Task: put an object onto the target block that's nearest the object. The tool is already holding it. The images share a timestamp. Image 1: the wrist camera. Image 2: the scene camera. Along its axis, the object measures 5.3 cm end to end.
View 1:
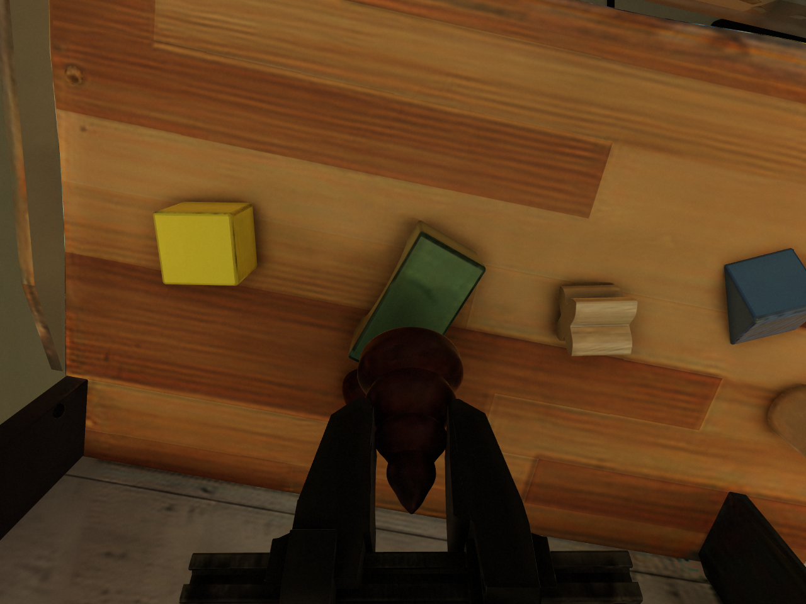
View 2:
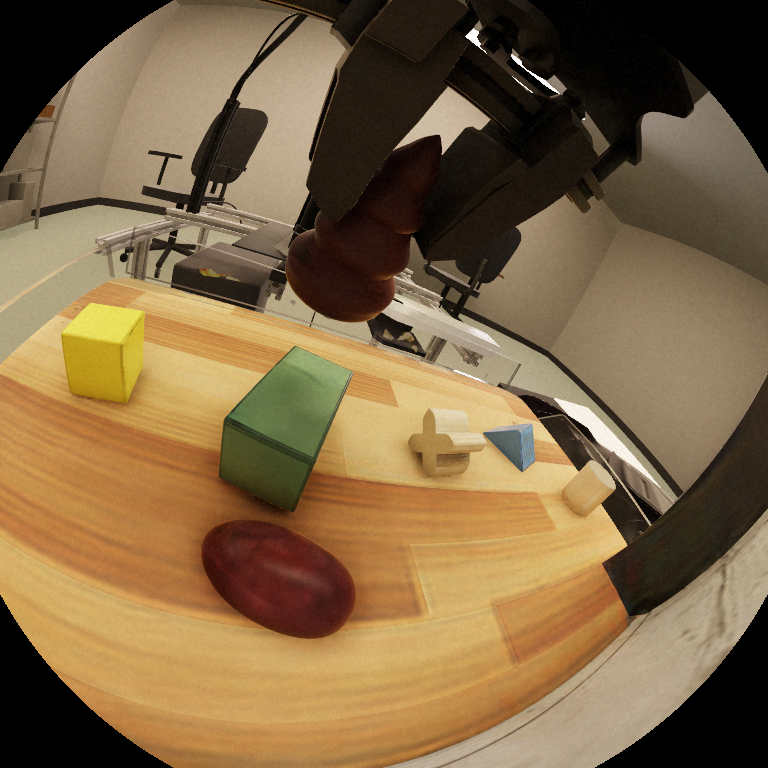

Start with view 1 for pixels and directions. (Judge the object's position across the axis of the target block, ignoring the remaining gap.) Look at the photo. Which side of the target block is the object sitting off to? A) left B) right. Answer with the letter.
A

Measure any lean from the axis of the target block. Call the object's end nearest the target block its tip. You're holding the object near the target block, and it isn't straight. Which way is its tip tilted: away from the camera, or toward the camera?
toward

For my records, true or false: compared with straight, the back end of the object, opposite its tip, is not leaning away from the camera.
False

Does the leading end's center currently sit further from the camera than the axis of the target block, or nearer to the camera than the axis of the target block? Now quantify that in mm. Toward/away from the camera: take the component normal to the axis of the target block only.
0 mm

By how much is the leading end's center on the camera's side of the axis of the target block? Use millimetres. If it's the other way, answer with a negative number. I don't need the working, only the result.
0

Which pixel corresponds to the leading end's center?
(410, 355)

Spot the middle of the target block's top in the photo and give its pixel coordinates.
(415, 315)

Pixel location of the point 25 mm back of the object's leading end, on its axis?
(410, 420)

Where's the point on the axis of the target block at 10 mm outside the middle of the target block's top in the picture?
(415, 324)

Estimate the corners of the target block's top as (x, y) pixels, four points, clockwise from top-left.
(420, 231), (488, 269), (410, 390), (346, 358)

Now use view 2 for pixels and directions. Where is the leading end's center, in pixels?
(332, 286)

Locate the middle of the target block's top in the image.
(301, 389)

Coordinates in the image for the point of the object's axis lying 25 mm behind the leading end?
(374, 221)

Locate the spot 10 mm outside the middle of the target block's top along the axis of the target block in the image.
(309, 366)

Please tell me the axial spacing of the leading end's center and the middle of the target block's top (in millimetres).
39

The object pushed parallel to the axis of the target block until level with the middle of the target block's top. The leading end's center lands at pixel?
(295, 388)

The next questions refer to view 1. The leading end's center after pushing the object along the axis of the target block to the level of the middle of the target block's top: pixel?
(409, 314)

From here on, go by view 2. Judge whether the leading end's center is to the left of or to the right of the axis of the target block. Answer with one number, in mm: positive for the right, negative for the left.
-2

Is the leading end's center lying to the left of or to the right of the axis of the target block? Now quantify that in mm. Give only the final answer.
2 mm left
